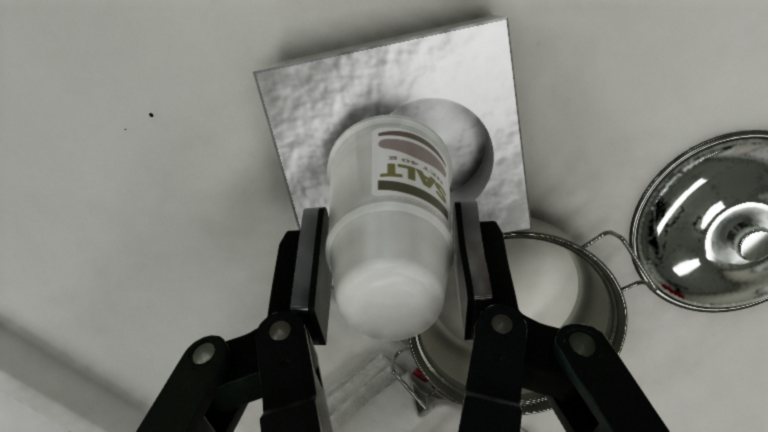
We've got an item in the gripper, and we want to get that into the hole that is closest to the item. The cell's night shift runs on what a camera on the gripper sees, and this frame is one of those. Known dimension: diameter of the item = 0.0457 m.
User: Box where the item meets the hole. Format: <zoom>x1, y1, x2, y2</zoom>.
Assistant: <zoom>210, 20, 590, 400</zoom>
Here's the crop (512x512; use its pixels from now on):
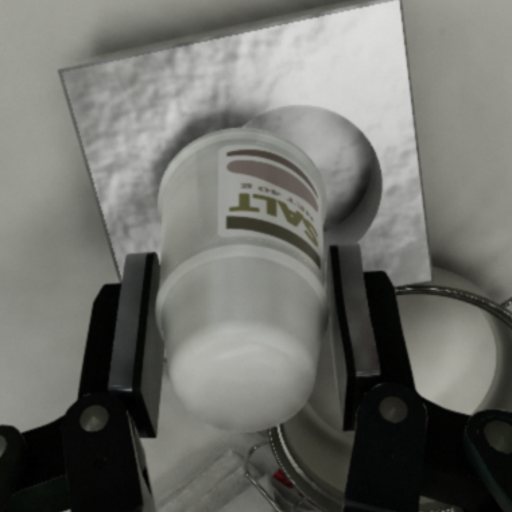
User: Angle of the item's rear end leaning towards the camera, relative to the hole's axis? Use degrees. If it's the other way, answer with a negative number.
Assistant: -13
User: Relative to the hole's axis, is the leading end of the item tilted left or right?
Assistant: left
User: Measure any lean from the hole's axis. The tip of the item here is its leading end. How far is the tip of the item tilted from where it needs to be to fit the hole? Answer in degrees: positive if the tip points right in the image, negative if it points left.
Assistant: -3°
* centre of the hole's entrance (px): (297, 189)
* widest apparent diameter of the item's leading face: 168 px
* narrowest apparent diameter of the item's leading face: 145 px
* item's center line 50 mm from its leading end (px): (239, 322)
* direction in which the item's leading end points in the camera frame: [0.02, -0.57, 0.82]
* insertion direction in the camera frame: [0.07, -0.37, 0.93]
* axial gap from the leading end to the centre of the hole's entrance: 19.8 mm
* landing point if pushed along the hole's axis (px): (245, 185)
